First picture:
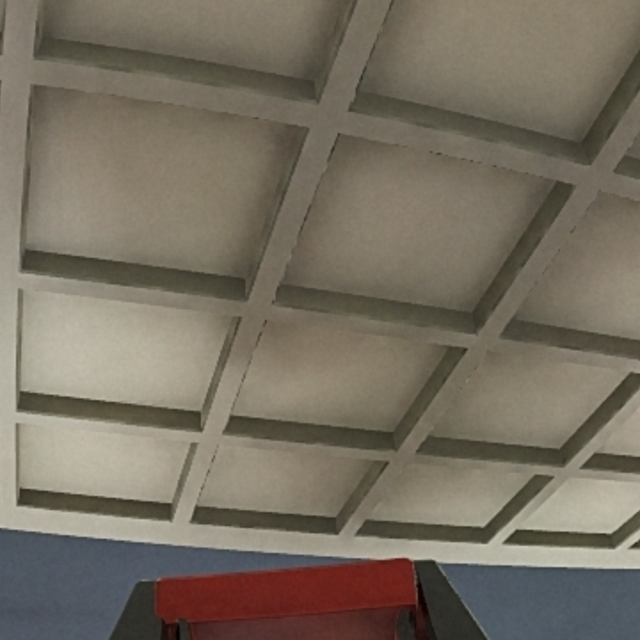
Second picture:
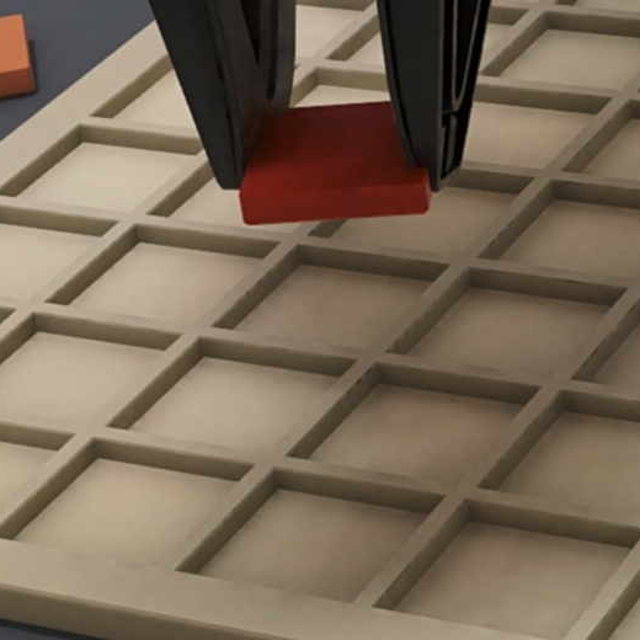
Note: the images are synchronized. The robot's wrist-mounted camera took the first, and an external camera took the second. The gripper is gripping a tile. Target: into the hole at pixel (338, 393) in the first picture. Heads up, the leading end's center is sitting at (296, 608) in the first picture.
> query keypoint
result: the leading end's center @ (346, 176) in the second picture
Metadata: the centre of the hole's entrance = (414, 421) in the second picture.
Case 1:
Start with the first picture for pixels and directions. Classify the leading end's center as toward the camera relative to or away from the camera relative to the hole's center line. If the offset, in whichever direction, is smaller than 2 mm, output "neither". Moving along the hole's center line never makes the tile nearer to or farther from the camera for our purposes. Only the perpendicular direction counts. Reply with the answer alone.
Toward

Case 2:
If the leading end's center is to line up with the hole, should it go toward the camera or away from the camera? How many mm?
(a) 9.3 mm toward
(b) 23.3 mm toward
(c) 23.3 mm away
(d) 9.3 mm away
d
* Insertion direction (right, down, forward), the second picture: [0.11, 0.85, 0.52]

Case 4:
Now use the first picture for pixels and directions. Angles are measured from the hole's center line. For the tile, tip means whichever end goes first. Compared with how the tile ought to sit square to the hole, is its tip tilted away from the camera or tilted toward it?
Toward it

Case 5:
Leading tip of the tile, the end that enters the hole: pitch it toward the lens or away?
Away
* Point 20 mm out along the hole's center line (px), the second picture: (395, 295)
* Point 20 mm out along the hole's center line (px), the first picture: (349, 527)
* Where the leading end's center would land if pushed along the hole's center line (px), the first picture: (284, 356)
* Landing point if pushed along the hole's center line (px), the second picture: (378, 388)
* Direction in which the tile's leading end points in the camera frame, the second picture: [0.11, 0.83, 0.54]
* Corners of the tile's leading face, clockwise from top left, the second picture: (268, 139), (445, 127), (428, 215), (242, 227)

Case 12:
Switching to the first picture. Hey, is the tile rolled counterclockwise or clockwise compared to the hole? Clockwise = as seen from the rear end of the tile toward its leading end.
Counterclockwise
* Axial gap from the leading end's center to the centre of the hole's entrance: 33.7 mm

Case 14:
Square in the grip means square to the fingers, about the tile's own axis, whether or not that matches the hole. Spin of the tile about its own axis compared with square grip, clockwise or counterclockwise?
Counterclockwise
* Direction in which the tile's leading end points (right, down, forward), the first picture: [-0.06, -0.83, 0.55]
